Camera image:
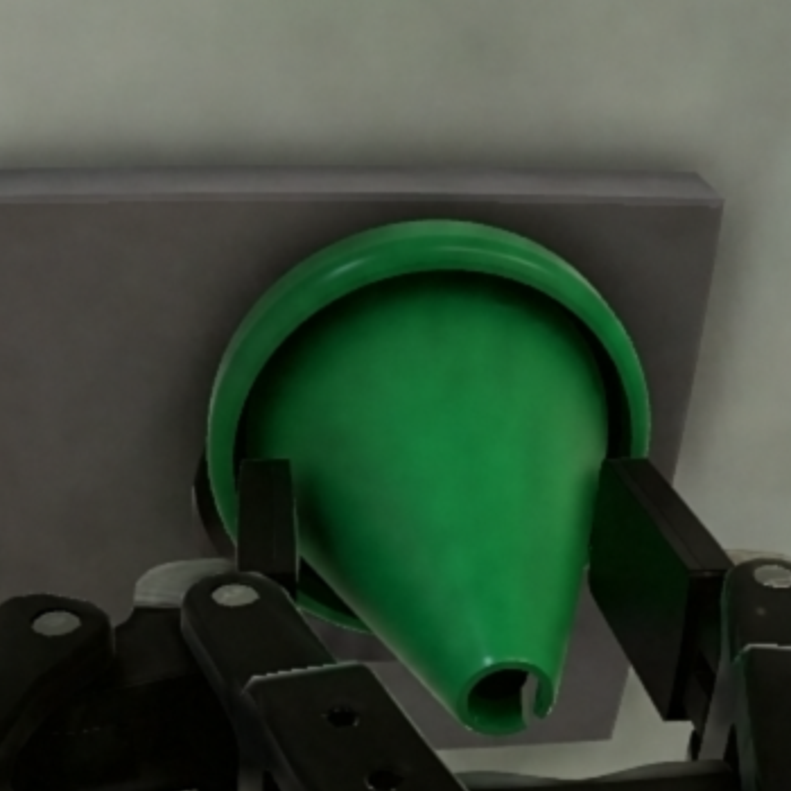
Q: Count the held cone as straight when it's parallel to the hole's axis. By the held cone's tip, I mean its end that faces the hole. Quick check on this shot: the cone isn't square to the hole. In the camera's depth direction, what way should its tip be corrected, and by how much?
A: Toward the camera, 5°

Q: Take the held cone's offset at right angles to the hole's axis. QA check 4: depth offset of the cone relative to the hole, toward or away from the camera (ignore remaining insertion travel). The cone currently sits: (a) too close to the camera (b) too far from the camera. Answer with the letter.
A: a

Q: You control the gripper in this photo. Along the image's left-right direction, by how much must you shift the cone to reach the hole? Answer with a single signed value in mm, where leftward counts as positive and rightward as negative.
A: +7.9 mm

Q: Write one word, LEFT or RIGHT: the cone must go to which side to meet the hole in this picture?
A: LEFT
